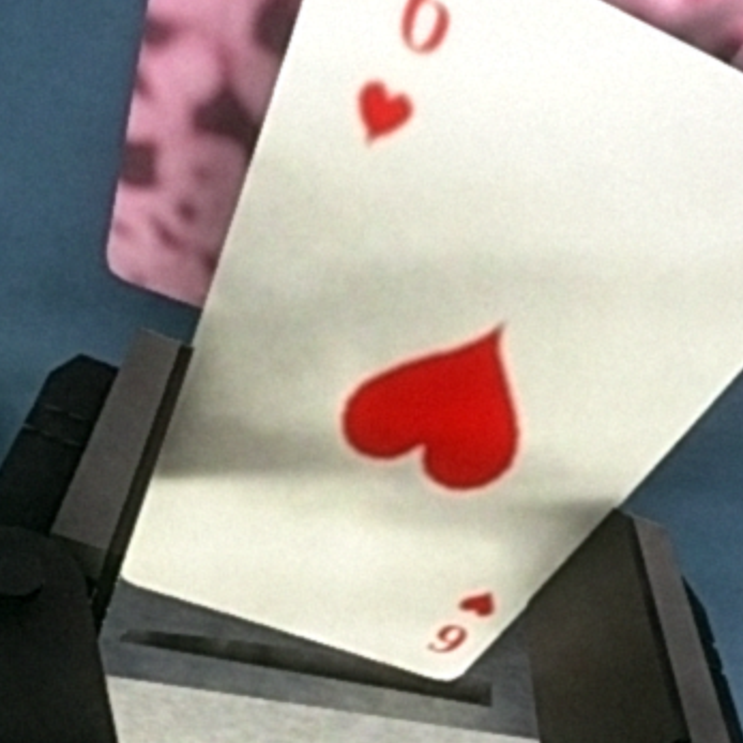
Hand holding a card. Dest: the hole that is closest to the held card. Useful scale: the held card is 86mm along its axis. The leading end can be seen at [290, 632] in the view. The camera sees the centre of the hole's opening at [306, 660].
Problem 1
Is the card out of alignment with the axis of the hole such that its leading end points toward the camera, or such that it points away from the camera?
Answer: Toward
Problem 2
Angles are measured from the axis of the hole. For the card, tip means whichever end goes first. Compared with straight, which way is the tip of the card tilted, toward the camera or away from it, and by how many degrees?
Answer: Toward the camera, 10°
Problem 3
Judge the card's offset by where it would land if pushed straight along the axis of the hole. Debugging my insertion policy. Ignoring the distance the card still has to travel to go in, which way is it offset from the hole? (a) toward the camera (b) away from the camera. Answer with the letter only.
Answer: b
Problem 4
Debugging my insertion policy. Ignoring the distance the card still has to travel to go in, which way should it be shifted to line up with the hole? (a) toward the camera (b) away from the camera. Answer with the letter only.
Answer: a
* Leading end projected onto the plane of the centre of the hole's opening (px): [287, 653]
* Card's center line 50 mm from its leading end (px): [444, 375]
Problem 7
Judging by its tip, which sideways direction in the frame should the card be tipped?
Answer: Right
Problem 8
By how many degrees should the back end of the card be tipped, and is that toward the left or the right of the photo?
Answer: 15°, toward the left.
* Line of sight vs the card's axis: 43°
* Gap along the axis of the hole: 6.5 mm
